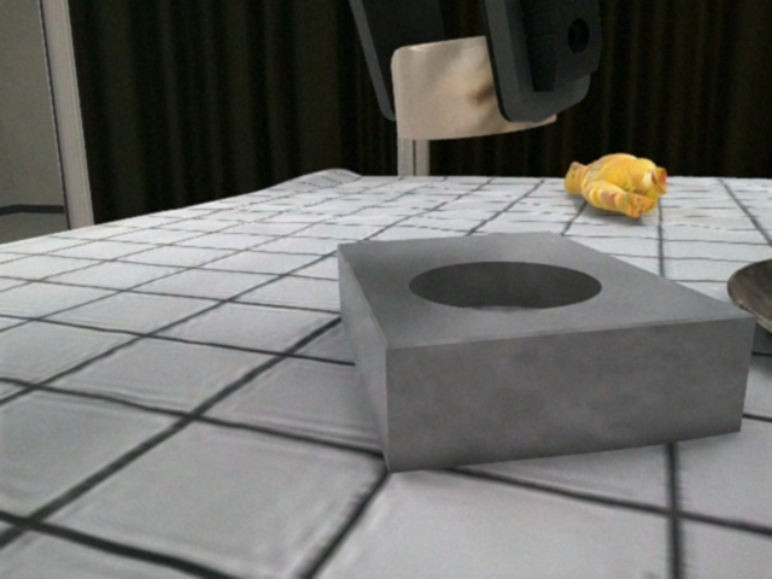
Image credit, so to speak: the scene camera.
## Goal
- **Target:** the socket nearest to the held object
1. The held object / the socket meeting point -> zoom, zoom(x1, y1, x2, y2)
zoom(310, 0, 710, 400)
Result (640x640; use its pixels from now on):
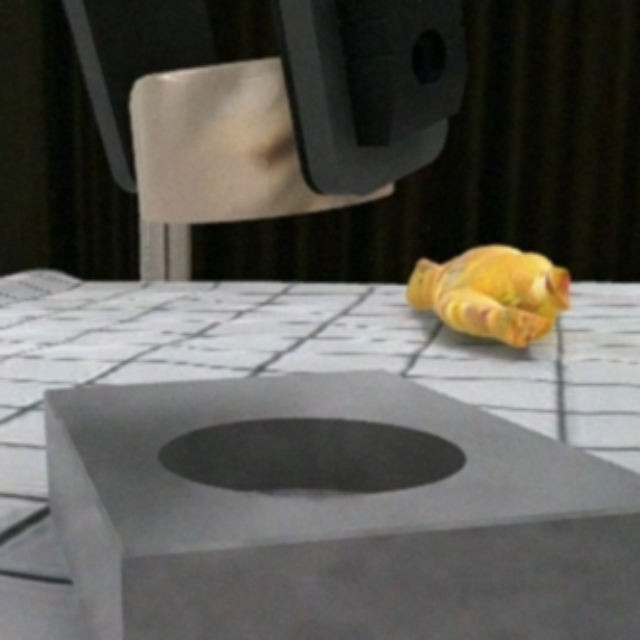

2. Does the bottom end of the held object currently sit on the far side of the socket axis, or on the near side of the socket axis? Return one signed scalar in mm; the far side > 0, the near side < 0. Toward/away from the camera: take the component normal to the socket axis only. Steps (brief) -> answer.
Lower end at [264, 201], socket at [307, 451]
Gap along the axis ≈ 34.2 mm
Pushed straight in, it lands at [262, 417]
Its miss has a component of 33.8 px to the far side
Scale that way ≈ 1.58 px/mm
Offset = 33.8 / 1.58 = 21.4 mm
Answer: +21.4

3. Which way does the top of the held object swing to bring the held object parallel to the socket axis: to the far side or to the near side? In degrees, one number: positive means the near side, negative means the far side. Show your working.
If it were straight, the held object would be seen about 89° from end-on
It's seen about 83° from end-on
Its top leans 89 - 83 = 6° to the near side, so its lower end points to the far side
Answer: -6
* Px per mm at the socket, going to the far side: 1.8
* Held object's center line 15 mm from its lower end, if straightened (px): [265, 98]
